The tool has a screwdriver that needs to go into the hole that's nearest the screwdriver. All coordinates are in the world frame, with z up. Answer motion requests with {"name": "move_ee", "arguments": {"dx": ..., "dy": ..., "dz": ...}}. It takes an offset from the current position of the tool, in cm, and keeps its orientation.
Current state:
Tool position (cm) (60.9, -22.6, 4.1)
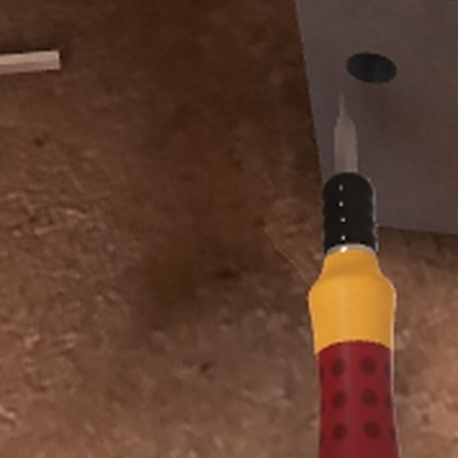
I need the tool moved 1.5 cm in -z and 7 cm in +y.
{"name": "move_ee", "arguments": {"dx": 0.0, "dy": 7.0, "dz": -1.5}}
